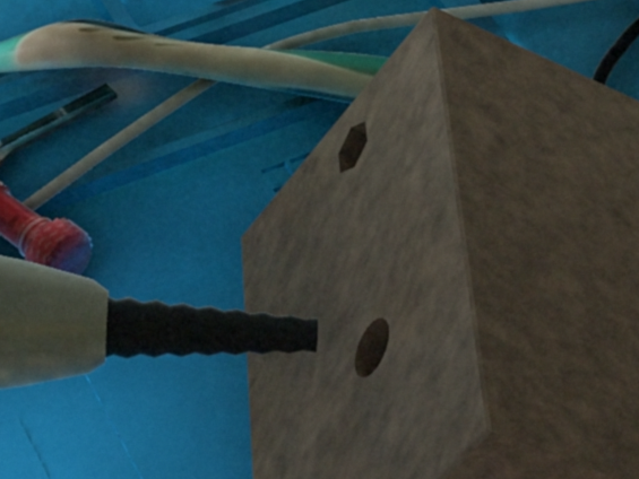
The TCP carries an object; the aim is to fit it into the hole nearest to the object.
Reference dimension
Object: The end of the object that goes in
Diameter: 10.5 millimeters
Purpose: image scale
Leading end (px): [316, 335]
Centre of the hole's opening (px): [371, 347]
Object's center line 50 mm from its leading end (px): [39, 324]
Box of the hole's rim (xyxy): [354, 318, 389, 377]
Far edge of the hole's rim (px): [358, 342]
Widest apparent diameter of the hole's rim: 63 px
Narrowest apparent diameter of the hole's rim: 28 px
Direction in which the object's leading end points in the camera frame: [1.00, 0.04, 0.09]
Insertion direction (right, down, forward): [0.83, 0.34, 0.43]
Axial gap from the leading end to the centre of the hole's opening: 7 mm
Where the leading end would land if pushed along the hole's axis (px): [349, 348]
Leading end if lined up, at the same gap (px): [338, 334]
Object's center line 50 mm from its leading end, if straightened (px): [72, 241]
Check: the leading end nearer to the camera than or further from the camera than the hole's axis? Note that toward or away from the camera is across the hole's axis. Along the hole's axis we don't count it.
Further
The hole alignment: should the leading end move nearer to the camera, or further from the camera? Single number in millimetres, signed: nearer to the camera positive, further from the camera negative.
+9
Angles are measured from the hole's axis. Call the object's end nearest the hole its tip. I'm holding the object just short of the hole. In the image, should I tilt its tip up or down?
Down
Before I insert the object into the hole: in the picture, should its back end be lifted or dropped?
Lifted
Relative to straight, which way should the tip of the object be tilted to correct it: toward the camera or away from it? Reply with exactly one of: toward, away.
away
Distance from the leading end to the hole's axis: 9 mm
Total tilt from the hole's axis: 28°
